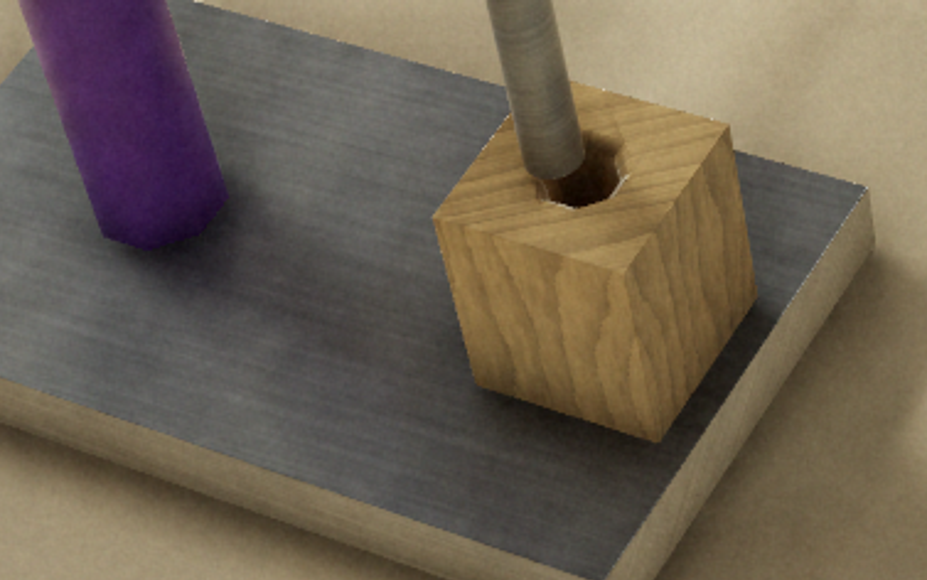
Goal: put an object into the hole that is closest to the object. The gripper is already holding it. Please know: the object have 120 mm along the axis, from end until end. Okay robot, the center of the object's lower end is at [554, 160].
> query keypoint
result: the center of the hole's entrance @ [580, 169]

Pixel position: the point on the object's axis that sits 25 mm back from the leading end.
[523, 19]
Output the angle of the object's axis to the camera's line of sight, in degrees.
48°
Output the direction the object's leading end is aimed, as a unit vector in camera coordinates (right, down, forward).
[0.19, 0.64, 0.74]
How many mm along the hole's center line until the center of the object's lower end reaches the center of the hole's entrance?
1.3 mm
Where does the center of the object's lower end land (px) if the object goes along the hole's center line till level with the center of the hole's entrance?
[556, 167]
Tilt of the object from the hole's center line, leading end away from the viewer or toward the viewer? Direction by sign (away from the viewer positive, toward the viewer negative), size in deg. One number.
-2
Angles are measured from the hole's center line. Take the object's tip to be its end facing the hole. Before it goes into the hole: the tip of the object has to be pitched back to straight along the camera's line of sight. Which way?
Away from the lens
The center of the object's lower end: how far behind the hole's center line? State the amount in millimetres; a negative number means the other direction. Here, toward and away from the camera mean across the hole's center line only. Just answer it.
+1.5
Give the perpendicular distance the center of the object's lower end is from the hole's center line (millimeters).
3.5 mm
